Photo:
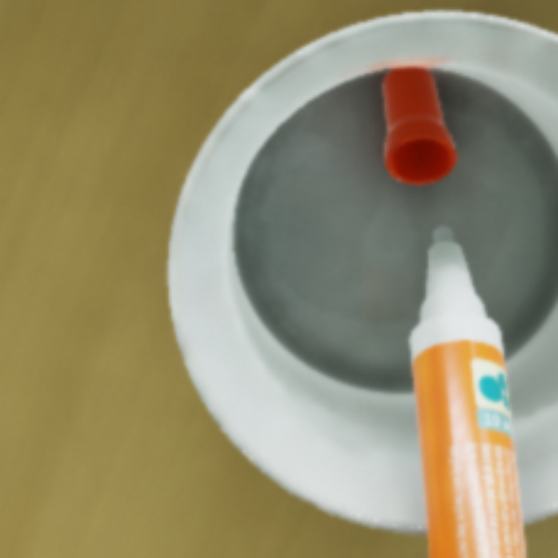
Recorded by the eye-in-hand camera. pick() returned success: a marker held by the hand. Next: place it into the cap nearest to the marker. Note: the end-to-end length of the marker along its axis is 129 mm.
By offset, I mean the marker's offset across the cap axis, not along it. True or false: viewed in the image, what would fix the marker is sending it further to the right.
False
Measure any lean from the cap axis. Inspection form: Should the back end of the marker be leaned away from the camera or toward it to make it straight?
The back end should be leaned 6° toward the camera.
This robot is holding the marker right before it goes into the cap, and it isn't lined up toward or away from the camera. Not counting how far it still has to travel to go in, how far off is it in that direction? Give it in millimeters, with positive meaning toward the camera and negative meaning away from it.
+8.7 mm
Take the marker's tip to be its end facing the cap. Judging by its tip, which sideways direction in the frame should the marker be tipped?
Left
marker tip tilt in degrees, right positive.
2
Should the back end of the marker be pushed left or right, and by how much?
Right, 2°
